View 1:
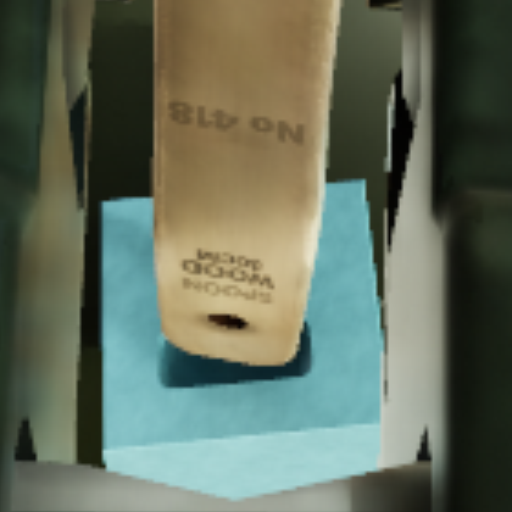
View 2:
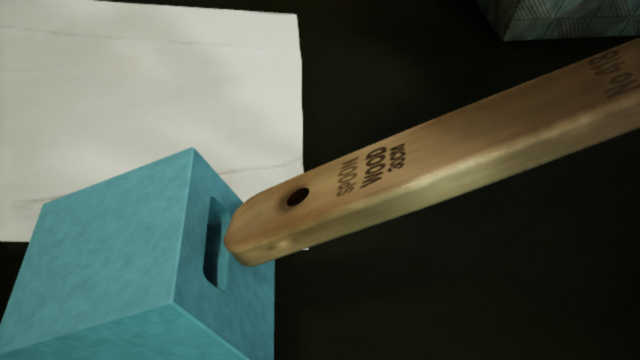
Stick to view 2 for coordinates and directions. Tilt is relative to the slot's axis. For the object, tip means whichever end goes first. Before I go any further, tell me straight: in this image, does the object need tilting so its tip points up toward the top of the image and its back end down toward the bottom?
Yes
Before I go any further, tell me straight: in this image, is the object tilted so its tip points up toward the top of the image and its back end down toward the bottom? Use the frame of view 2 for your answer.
No
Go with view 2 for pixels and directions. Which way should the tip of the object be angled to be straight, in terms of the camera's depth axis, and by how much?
Toward the camera, 7.5°
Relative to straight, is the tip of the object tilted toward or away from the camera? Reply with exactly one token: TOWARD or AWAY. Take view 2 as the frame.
AWAY
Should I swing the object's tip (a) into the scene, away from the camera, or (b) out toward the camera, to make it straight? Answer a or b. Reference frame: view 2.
b
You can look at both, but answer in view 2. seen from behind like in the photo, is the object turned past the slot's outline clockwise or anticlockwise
clockwise
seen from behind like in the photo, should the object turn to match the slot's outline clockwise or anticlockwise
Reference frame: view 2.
anticlockwise
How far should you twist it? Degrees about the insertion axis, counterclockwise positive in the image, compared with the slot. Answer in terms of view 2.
+15.1
